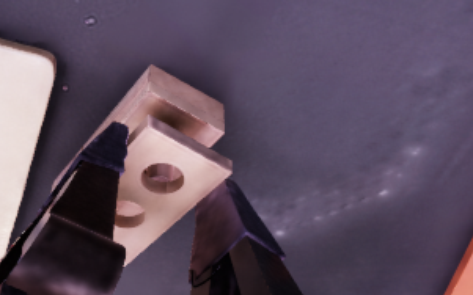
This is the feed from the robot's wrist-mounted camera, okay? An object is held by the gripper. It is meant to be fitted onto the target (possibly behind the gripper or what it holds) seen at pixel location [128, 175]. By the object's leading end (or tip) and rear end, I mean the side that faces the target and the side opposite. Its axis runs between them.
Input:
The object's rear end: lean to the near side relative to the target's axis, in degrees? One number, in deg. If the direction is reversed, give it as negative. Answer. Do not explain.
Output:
-1
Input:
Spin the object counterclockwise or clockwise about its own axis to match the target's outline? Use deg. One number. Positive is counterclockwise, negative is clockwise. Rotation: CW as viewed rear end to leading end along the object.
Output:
+1
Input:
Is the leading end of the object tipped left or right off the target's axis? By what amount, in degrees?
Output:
0°
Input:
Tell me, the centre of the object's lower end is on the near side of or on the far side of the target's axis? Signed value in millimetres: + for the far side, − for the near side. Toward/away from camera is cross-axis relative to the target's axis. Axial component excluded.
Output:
-9.1
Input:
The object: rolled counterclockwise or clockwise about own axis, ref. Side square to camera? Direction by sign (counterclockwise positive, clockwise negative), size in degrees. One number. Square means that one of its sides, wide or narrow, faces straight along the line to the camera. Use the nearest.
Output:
-28
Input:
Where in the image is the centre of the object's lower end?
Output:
[124, 203]
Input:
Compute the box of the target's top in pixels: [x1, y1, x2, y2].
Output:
[43, 89, 226, 244]
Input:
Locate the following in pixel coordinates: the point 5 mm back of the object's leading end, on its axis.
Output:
[122, 215]
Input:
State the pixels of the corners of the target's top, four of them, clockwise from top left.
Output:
[148, 89], [226, 133], [111, 244], [43, 212]
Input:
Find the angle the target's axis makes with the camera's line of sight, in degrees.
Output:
44°
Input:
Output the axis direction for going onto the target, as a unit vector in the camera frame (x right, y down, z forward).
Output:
[0.12, -0.68, 0.72]
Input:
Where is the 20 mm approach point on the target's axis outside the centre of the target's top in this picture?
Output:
[122, 218]
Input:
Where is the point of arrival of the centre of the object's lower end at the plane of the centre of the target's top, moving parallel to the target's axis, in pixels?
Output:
[130, 156]
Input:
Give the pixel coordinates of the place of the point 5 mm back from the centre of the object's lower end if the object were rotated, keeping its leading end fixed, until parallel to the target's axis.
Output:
[123, 214]
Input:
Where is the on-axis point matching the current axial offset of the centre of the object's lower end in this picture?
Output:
[122, 222]
